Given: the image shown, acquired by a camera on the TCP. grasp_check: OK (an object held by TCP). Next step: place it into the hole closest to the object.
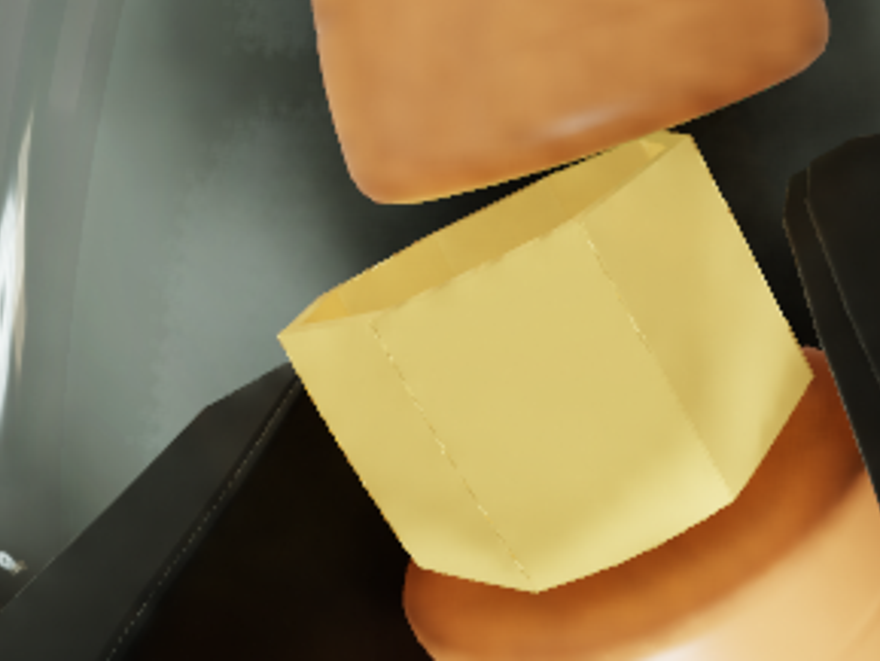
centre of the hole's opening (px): [602, 137]
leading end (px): [483, 229]
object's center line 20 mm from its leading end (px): [615, 461]
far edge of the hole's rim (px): [587, 137]
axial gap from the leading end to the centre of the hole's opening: 3 mm
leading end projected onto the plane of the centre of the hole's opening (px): [468, 183]
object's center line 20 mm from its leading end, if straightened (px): [570, 483]
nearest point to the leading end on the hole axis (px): [617, 180]
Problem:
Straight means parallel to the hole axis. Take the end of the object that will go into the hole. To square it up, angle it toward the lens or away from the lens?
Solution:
Away from the lens
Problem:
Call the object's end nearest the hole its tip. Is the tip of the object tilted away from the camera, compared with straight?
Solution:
No
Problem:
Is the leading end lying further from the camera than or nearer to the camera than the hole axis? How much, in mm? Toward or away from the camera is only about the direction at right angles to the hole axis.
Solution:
Hard to tell from this view: probably between 9 mm nearer and 2 mm further. I'd look again from closer, or from another side.
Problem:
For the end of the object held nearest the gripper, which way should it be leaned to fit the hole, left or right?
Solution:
left
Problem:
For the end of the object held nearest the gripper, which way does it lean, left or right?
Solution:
right
